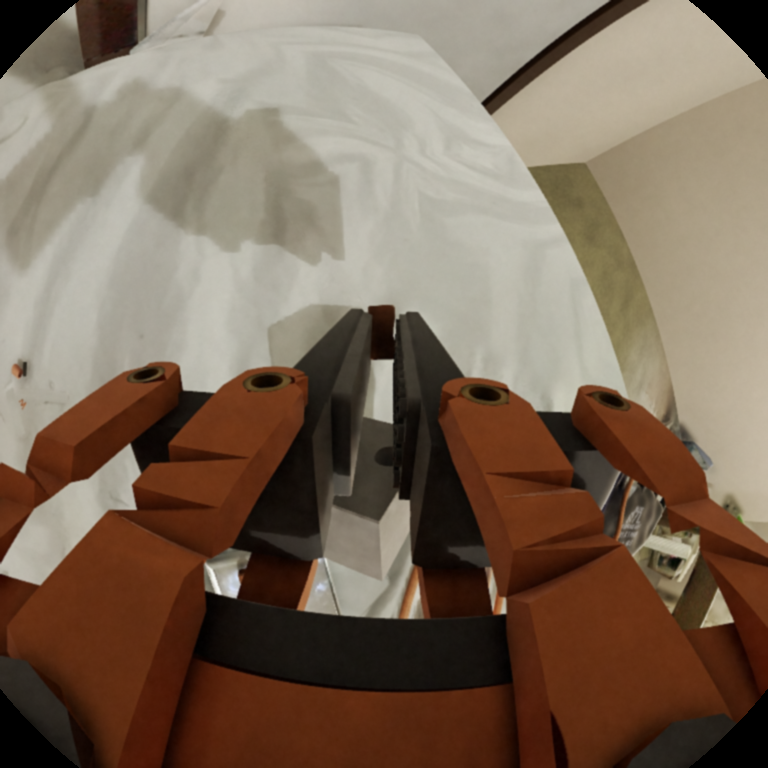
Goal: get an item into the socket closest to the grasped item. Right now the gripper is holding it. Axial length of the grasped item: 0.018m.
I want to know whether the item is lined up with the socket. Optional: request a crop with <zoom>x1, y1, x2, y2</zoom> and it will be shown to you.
<zoom>260, 270, 480, 490</zoom>
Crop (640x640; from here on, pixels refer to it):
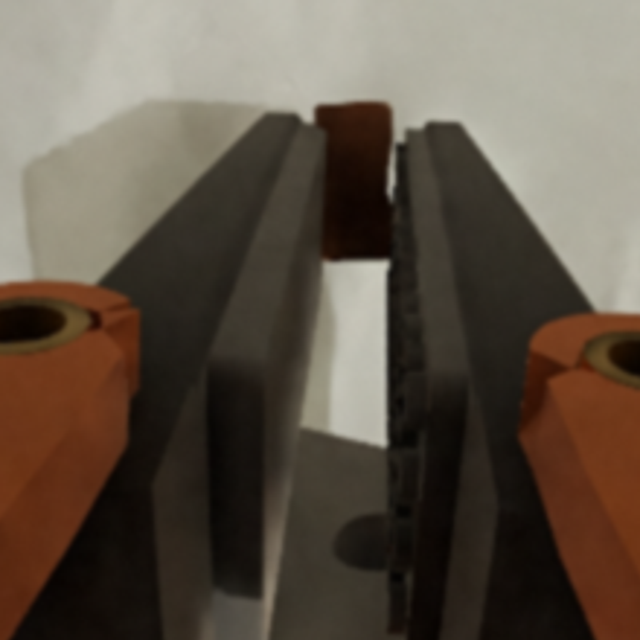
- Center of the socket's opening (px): (380, 541)
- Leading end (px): (358, 261)
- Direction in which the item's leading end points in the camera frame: [0.03, 0.98, 0.21]
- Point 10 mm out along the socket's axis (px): (379, 474)
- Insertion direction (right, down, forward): [0.02, 0.89, 0.46]
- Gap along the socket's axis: 32.3 mm
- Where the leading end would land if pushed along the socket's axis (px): (364, 495)
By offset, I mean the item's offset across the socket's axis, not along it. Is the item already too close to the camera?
No
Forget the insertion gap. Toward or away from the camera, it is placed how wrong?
Too far away from the camera
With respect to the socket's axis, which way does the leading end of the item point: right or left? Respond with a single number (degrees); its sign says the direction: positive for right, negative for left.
0
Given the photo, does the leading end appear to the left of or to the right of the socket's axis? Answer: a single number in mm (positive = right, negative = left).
-1.8
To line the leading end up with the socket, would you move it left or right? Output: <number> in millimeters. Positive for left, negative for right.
-1.8
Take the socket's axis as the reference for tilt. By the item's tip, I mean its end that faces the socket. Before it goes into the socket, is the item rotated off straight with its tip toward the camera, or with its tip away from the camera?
It's rotated with its tip toward the camera.
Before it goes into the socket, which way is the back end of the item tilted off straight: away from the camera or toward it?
The back end is tilted 15° away from the camera.
